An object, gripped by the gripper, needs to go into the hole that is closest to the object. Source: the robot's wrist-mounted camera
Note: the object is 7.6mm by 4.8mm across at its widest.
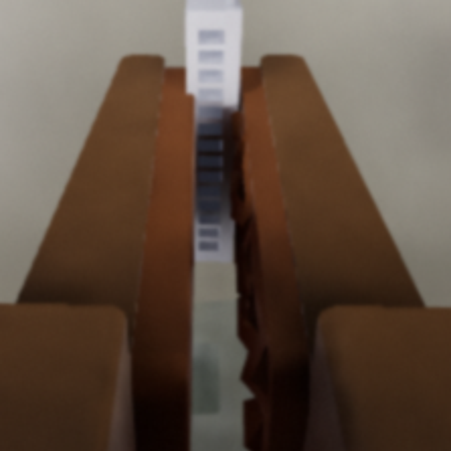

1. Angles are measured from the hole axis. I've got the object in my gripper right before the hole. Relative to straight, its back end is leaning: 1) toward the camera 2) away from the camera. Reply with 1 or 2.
1
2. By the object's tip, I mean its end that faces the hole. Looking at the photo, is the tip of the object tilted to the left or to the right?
To the left.
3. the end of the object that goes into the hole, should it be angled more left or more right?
right
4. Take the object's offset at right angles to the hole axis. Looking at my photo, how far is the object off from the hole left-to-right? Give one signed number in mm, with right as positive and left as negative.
+5.4 mm
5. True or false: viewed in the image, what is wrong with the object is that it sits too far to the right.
True
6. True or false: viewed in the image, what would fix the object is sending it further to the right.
False
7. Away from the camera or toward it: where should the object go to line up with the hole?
Toward it
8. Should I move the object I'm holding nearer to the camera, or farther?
I should move it nearer.
